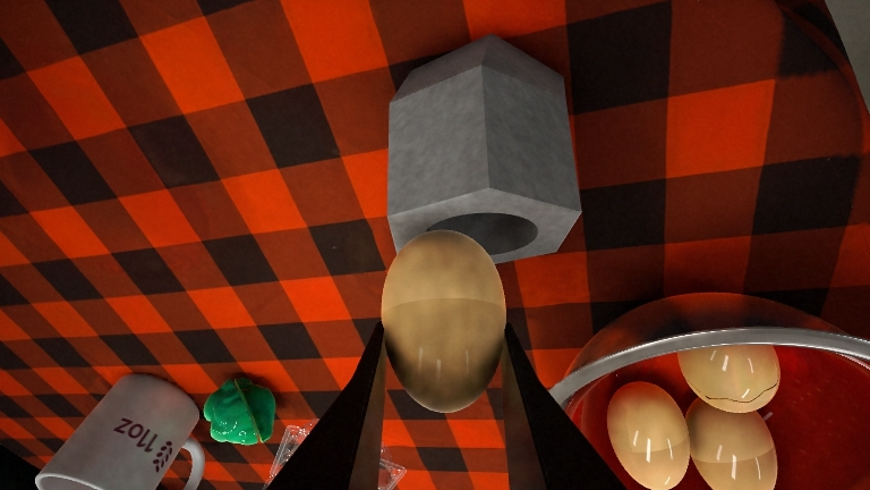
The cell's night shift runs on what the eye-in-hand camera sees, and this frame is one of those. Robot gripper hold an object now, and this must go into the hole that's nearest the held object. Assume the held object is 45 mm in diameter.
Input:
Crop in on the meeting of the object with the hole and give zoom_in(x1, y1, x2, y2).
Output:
zoom_in(280, 80, 650, 450)
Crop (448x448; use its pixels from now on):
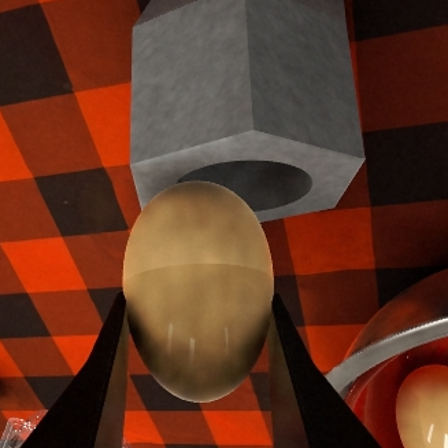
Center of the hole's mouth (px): (242, 189)
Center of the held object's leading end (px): (194, 185)
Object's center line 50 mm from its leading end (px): (200, 346)
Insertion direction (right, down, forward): [-0.02, -0.93, 0.36]
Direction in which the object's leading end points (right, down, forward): [-0.03, -0.94, 0.35]
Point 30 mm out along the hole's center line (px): (247, 277)
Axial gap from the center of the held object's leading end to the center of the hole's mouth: 1.6 mm
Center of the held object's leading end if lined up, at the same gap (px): (242, 194)
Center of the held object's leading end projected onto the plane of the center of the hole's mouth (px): (194, 180)
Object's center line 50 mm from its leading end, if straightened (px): (198, 346)
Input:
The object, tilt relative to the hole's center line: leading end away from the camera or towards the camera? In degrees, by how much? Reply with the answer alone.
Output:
Towards, 1 degree
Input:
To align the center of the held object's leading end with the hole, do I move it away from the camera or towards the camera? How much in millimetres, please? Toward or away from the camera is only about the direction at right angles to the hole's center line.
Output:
Away, 9.2 mm
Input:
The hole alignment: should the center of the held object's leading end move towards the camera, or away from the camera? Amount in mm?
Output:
Away, 9.2 mm
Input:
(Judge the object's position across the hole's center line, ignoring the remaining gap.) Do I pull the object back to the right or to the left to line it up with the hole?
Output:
right
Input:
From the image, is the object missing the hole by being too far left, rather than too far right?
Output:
Yes
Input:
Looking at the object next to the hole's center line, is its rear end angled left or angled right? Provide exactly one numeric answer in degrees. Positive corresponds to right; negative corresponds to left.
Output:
0
